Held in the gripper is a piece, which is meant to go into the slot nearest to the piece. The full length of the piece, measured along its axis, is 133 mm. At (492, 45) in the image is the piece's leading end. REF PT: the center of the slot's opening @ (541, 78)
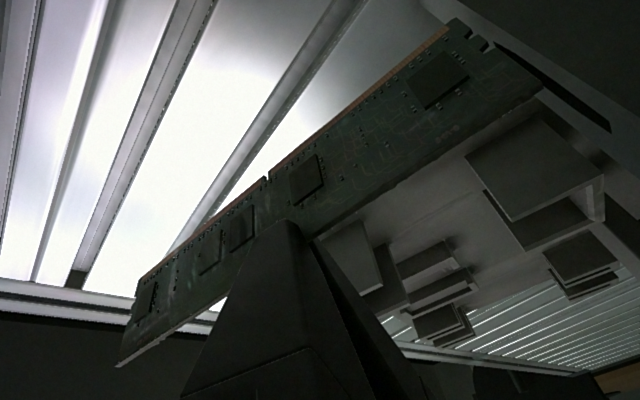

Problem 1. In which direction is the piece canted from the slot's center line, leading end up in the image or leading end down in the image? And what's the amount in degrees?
1 degree down
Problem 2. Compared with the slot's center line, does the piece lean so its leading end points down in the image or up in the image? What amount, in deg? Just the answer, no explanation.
1 degree down
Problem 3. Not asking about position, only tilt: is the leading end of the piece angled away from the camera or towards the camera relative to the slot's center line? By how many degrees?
0 degrees
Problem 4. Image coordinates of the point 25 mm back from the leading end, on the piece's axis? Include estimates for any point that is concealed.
(382, 128)
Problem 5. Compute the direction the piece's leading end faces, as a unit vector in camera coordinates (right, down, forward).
[0.75, -0.53, -0.40]
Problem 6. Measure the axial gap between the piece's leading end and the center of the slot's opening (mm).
2.6
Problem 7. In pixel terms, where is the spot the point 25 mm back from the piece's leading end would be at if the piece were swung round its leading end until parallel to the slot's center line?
(383, 130)
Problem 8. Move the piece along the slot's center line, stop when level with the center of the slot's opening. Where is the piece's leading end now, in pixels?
(505, 35)
